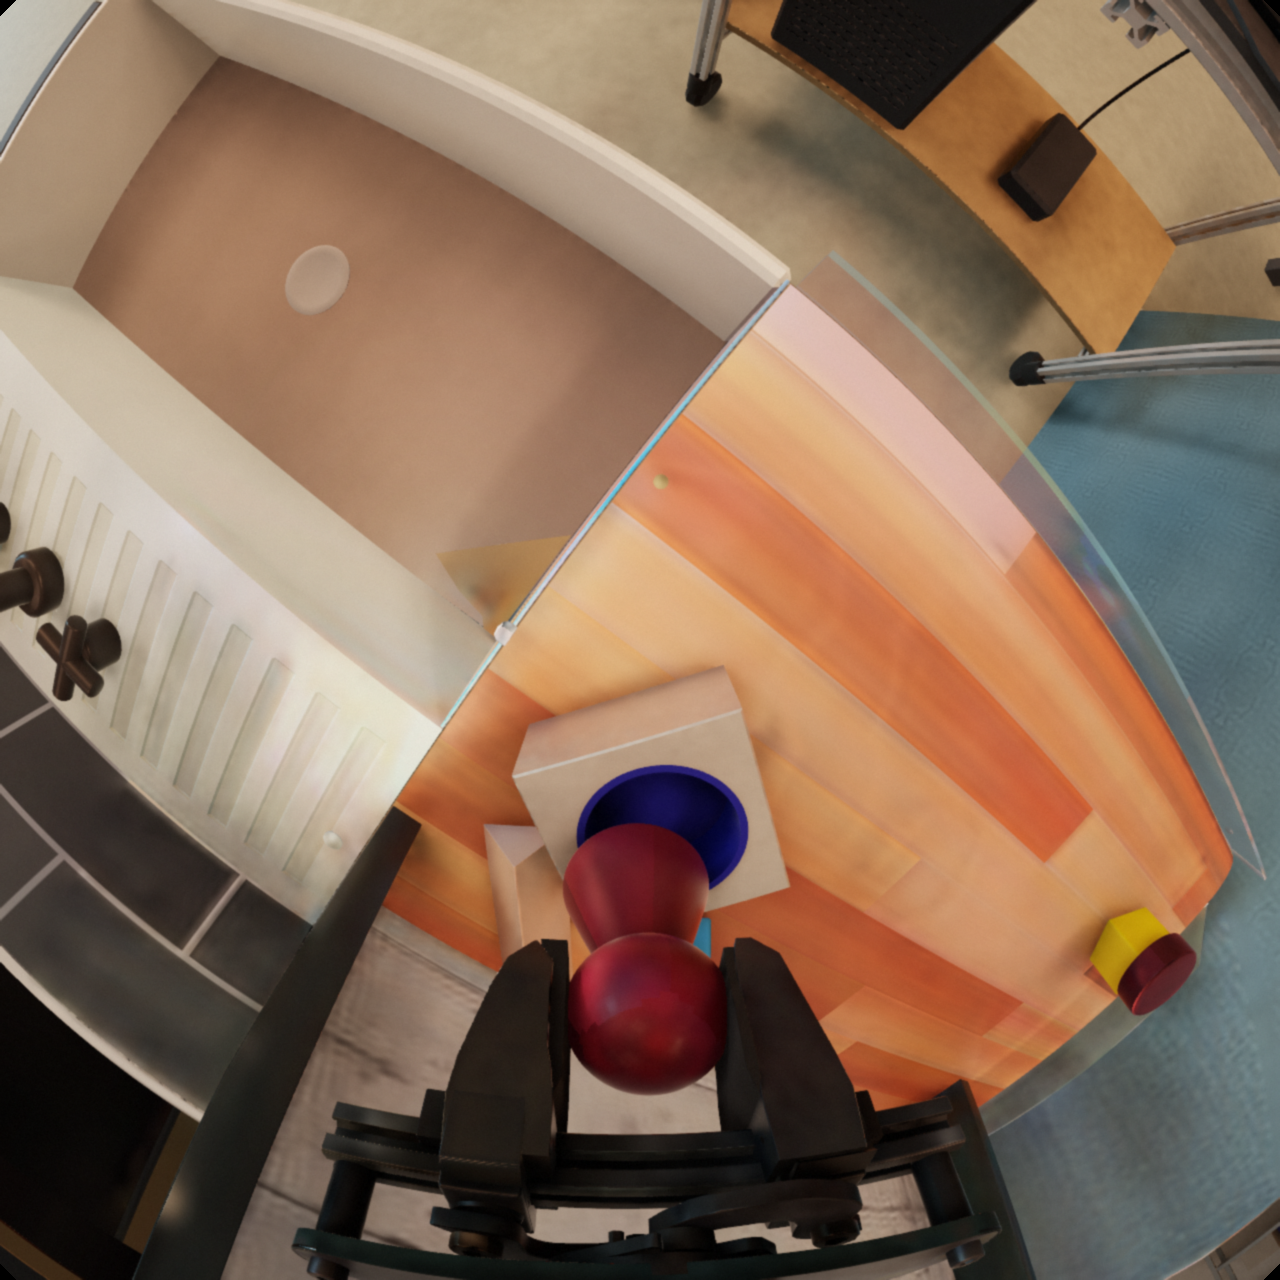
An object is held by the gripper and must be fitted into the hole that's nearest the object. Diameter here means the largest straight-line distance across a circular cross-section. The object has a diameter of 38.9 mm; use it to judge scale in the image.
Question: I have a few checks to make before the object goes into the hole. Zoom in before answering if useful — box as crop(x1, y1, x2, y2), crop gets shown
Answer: crop(400, 710, 970, 1280)
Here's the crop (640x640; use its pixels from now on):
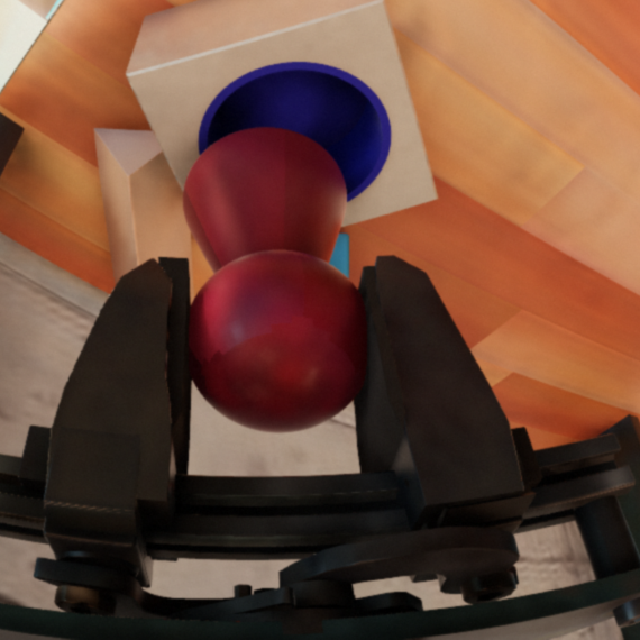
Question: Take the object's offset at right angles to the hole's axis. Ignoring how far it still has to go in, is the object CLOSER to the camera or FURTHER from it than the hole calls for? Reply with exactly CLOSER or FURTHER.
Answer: FURTHER
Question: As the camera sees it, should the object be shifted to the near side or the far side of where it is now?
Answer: the near side
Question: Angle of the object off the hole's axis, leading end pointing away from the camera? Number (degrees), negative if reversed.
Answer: +14
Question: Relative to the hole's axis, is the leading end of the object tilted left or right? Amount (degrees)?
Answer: 2° left
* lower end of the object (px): (264, 200)
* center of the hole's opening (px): (295, 145)
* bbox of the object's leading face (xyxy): [183, 125, 345, 267]
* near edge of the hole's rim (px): (292, 70)
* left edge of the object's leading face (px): (183, 203)
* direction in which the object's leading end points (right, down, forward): [-0.04, -0.05, 1.00]
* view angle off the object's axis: 26°
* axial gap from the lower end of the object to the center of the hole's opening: 5.3 mm
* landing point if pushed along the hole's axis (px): (264, 186)
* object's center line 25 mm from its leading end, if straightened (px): (266, 274)
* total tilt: 14°
